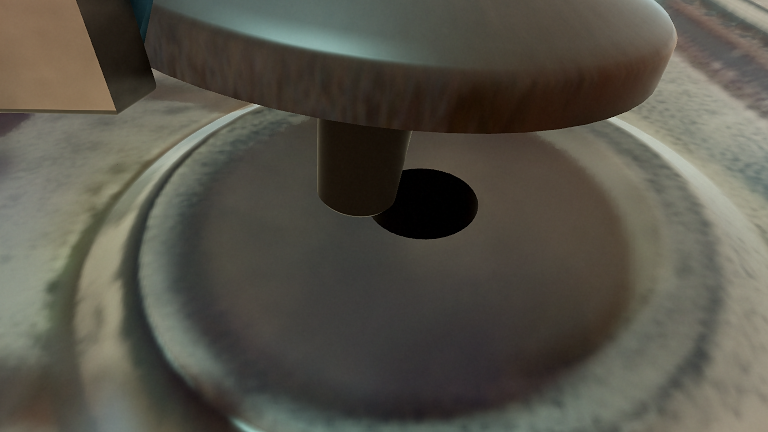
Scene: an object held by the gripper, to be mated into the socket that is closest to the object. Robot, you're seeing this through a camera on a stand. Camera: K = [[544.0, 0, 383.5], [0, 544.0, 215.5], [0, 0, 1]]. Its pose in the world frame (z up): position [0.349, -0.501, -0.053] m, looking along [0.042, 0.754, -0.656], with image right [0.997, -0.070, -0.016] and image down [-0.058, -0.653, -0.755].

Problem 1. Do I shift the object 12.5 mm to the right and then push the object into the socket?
No. Swing the object's top 8 degrees to the left and 5 degrees nearer to the camera, pivoting on its lower end. Then make that move, and guide it straight in.
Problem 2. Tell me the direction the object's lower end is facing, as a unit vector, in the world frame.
[-0.15, -0.07, -0.99]
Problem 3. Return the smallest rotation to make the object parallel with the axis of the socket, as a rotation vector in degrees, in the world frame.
[4, -9, 0]
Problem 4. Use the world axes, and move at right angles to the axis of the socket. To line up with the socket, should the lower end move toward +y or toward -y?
+y
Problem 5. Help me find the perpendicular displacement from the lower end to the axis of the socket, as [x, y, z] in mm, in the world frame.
[12.6, 1.0, 0.0]
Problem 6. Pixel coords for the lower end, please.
(356, 196)
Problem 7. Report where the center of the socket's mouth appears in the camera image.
(422, 201)
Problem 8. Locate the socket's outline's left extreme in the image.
(366, 202)
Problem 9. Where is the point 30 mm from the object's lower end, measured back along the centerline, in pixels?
(375, 35)
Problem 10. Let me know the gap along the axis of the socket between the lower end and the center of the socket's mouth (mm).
3.1 mm
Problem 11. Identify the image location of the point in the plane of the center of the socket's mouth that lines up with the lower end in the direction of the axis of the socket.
(356, 208)
